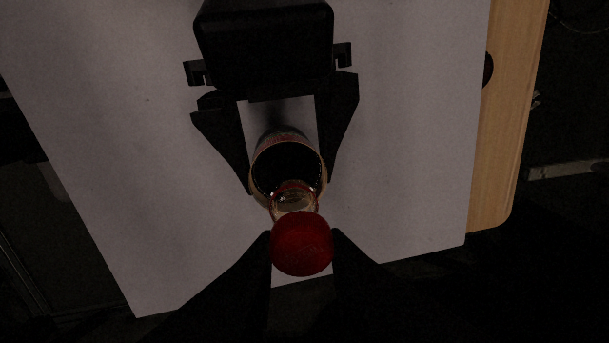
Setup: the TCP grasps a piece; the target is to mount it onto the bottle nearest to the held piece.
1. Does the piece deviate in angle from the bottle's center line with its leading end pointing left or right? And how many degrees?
Right, 6 degrees
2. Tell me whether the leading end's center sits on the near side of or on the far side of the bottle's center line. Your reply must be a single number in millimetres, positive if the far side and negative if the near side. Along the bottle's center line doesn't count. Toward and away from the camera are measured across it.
-2
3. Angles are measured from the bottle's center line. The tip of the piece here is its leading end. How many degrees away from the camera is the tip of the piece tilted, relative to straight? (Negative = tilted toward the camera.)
-4°
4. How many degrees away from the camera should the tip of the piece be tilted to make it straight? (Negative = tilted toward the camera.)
4°
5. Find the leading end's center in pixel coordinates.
(301, 235)
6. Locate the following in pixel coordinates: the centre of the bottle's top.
(296, 218)
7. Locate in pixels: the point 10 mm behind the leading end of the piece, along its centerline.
(301, 250)
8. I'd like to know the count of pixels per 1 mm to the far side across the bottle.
1.5
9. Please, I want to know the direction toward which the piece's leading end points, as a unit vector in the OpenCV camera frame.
[-0.04, -0.41, 0.91]
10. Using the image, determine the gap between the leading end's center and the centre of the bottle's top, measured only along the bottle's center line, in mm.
19 mm
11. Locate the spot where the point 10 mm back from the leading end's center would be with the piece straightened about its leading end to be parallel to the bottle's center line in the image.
(303, 249)
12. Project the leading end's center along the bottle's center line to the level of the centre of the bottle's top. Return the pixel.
(297, 215)
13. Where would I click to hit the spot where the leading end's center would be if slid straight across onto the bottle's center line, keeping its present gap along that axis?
(300, 239)
